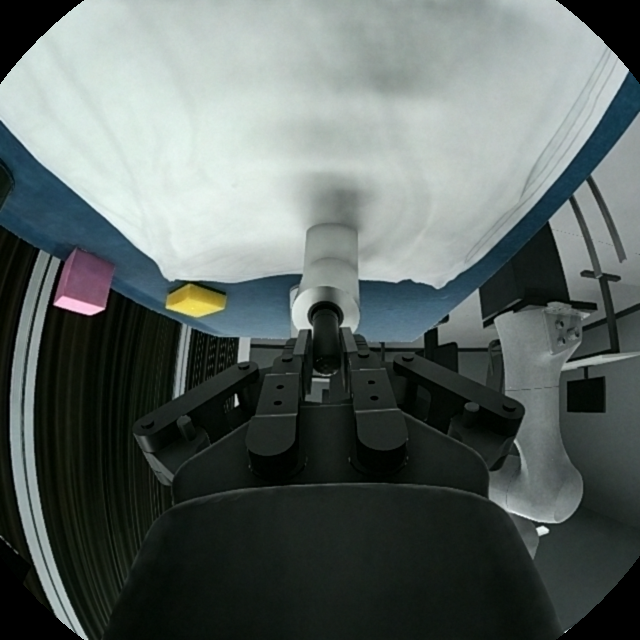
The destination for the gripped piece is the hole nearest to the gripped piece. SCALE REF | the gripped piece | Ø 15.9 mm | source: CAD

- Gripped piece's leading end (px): (325, 319)
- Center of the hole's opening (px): (325, 316)
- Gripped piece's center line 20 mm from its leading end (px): (325, 338)
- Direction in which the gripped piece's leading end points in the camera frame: [-0.01, -0.54, 0.84]
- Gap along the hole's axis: 4 mm
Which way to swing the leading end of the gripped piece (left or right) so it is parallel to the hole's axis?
Right
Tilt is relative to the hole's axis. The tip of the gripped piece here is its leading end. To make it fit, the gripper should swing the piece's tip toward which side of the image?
Right
